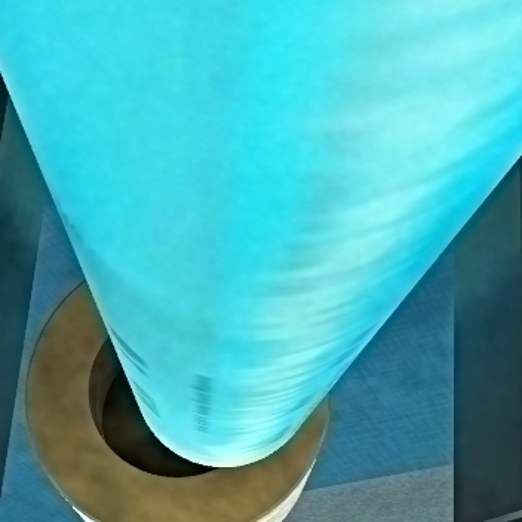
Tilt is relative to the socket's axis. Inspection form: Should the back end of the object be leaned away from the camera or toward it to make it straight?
The back end should be leaned 6.3° away from the camera.
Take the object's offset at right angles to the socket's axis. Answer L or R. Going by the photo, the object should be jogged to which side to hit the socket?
L
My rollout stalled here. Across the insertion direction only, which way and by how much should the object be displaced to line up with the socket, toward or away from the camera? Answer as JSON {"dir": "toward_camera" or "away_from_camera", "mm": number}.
{"dir": "away_from_camera", "mm": 2.0}
